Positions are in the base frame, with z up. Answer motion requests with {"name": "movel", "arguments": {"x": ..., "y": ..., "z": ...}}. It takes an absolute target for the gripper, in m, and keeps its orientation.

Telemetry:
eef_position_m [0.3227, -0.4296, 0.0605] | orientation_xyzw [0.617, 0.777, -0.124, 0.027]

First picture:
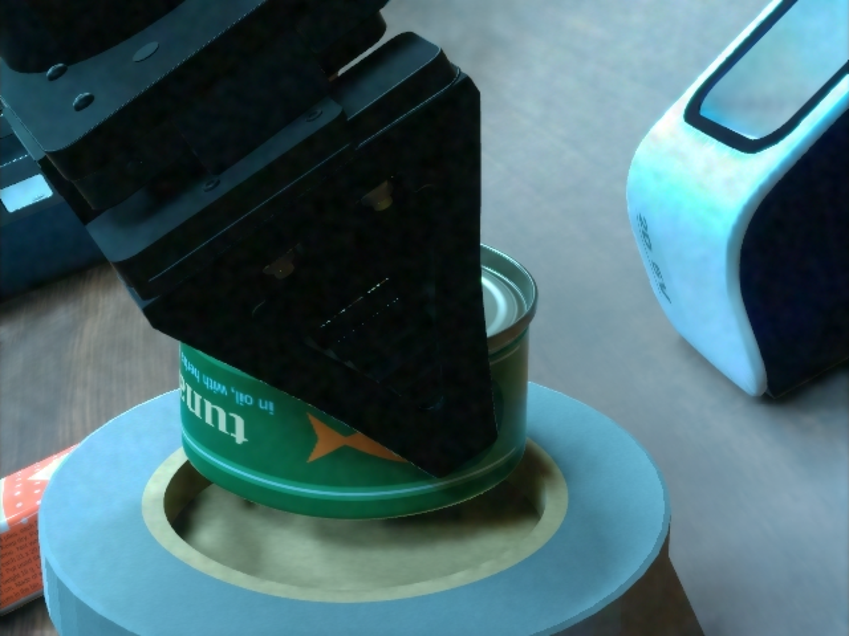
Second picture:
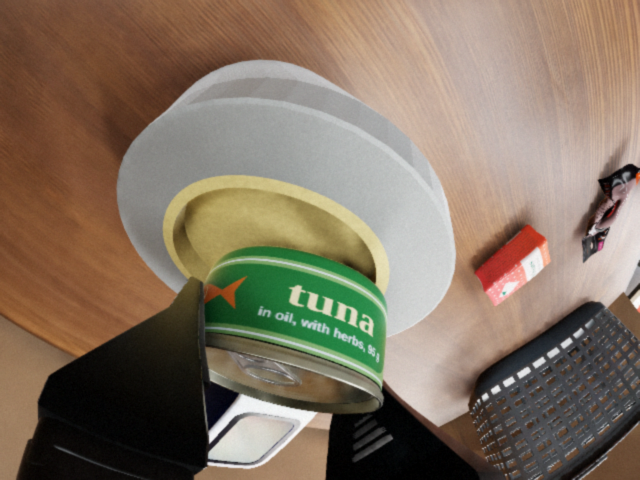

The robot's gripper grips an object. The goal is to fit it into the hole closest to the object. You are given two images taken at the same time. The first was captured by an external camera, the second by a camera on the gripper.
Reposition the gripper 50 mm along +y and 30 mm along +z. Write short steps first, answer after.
Now at [0.3227, -0.4296, 0.0605]
Move by [0.0000, 0.0500, 0.0300]
x: 0.3227 + 0.0000 = 0.3227
y: -0.4296 + 0.0500 = -0.3796
z: 0.0605 + 0.0300 = 0.0905
So: {"name": "movel", "arguments": {"x": 0.3227, "y": -0.3796, "z": 0.0905}}
